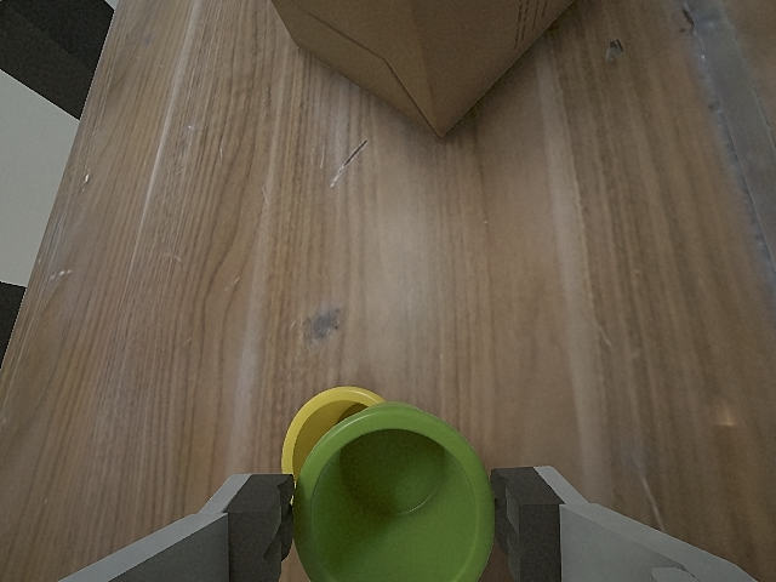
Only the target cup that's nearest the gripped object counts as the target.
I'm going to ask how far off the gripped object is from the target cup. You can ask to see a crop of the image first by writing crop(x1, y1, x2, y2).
crop(260, 172, 670, 582)
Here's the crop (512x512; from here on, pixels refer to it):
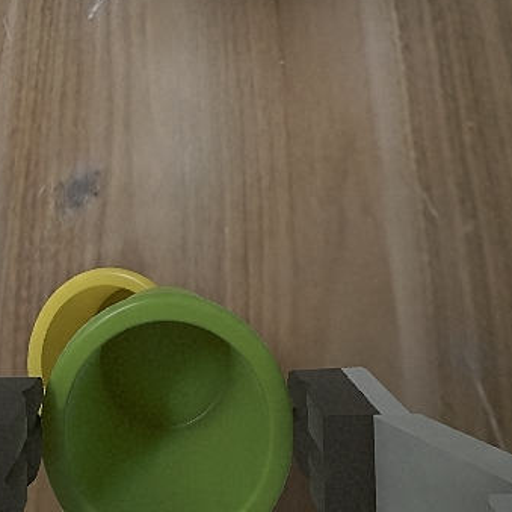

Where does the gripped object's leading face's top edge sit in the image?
(165, 285)

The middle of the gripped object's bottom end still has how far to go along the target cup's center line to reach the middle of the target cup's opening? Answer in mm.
6 mm

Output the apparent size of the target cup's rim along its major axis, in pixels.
159

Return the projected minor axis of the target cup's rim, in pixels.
132

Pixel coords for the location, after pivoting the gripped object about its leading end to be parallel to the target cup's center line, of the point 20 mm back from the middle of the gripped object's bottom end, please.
(145, 375)

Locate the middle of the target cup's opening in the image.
(104, 360)

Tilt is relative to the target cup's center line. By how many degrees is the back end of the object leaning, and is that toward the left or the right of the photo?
14°, toward the right.

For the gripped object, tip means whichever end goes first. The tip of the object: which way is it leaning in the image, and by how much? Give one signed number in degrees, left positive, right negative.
14°

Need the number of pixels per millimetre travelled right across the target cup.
3.0

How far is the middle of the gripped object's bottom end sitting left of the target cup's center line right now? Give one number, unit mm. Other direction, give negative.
-21

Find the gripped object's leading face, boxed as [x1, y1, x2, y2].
[97, 285, 233, 429]

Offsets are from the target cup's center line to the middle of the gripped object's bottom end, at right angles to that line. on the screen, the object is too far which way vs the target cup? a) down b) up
b

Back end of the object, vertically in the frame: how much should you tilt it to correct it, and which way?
9°, up

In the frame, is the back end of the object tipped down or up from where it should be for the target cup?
down

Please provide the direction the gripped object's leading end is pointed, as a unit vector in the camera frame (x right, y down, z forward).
[0.01, 0.11, 0.99]

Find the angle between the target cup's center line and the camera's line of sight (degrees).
25

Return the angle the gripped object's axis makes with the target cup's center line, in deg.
17
